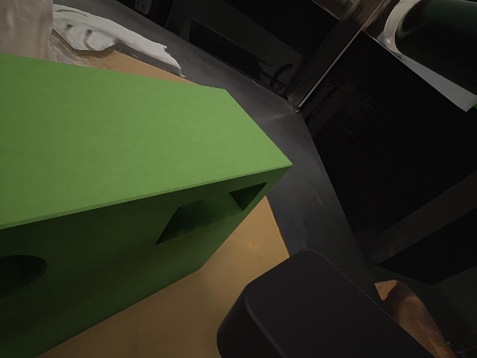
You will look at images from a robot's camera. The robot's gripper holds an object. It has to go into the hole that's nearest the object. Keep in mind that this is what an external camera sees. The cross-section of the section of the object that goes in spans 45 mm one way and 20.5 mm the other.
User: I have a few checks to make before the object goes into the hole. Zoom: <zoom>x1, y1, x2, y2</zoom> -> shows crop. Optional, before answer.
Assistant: <zoom>80, 68, 370, 358</zoom>
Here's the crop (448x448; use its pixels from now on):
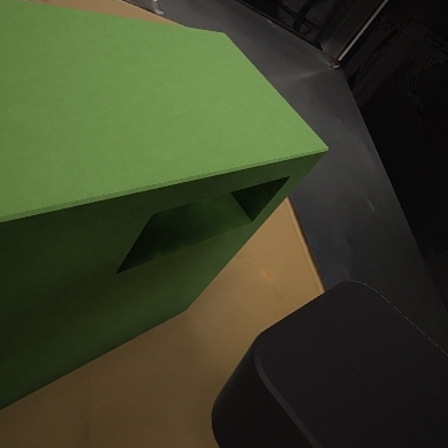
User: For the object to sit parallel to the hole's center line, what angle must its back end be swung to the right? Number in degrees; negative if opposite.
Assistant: -8
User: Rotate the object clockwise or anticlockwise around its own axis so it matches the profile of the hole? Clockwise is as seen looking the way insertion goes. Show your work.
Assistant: Across its leading end, its midline runs from (268, 356) to (305, 298)
Matched to the hole, that would run from (269, 355) to (304, 299)
So it's rolled about 2° clockwise
Answer: anticlockwise
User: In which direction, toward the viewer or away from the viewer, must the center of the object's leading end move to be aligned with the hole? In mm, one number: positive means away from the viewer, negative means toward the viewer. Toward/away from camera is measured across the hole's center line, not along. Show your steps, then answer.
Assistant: Leading end at (285, 329), hole at (214, 219)
Gap along the axis ≈ 30.0 mm
Pushed straight in, it lands at (212, 222)
Its miss has a component of 1.8 px away from the viewer
Scale that way ≈ 1.26 px/mm
Offset = 1.8 / 1.26 = 1.4 mm
Answer: -1.4
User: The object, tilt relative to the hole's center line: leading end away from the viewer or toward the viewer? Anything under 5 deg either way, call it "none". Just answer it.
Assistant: away
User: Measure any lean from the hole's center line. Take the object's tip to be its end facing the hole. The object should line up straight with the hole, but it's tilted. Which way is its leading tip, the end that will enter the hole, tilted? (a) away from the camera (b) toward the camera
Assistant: a
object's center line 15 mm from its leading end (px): (338, 386)
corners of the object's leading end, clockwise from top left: (245, 335), (347, 272), (311, 324), (208, 399)
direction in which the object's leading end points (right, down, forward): [-0.65, -0.57, 0.51]
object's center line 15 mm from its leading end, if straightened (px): (330, 392)
